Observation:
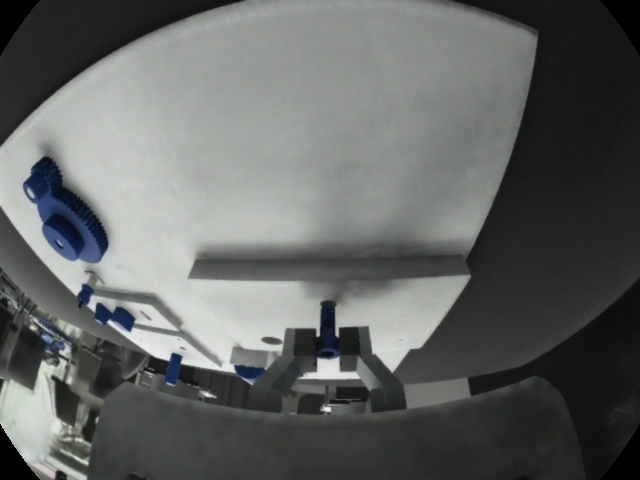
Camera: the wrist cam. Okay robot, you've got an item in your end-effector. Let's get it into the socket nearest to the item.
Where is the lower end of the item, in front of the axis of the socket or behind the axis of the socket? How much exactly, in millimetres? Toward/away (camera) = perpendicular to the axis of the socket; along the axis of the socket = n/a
Behind, 2.5 mm
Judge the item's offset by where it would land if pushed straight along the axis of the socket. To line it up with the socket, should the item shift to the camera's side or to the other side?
the camera's side
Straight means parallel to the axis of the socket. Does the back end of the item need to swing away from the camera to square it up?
Yes
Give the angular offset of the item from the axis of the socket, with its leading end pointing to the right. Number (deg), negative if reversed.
-0.8
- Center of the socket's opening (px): [328, 304]
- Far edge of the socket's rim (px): [328, 308]
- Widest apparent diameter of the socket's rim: 16 px
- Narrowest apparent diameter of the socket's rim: 8 px
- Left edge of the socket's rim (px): [320, 304]
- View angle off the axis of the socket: 60.8 degrees
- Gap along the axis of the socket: 1.5 mm
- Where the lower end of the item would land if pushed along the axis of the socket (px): [327, 306]
